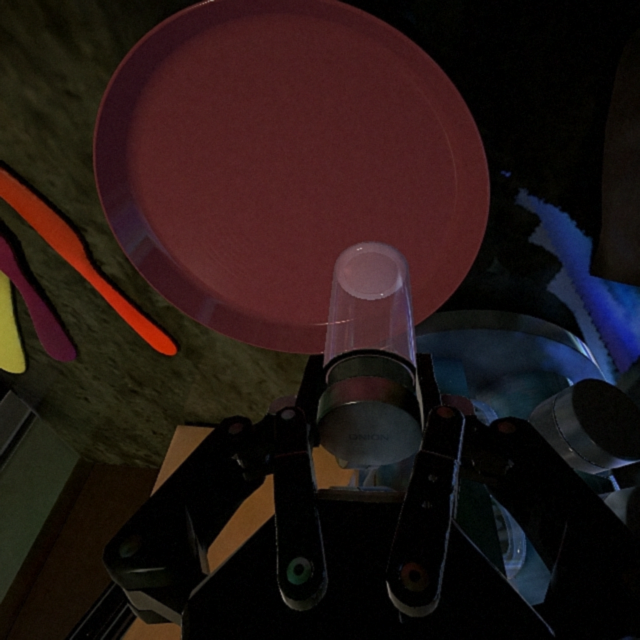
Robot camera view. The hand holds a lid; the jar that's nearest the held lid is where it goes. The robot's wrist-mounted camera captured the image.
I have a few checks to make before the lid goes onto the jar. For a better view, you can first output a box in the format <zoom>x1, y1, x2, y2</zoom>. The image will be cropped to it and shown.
<zoom>280, 340, 450, 510</zoom>
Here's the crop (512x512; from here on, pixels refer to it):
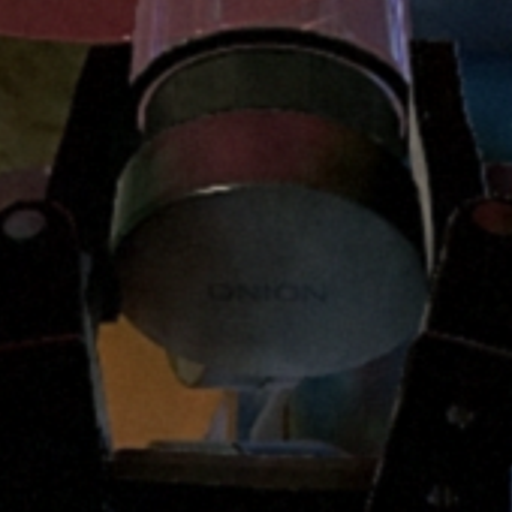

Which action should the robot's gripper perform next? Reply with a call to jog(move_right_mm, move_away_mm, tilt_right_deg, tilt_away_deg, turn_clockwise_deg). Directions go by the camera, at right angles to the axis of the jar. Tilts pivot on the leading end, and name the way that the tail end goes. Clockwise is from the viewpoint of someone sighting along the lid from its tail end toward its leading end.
jog(0.2, -3.1, 0, 7, 0)
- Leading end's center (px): (267, 214)
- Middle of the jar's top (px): (268, 183)
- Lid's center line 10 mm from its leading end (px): (266, 273)
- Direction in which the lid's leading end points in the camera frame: [0.11, -0.62, 0.77]
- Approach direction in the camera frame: [0.09, -0.72, 0.69]
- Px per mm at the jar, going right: 7.1
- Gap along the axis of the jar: 3.2 mm
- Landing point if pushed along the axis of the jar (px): (267, 194)
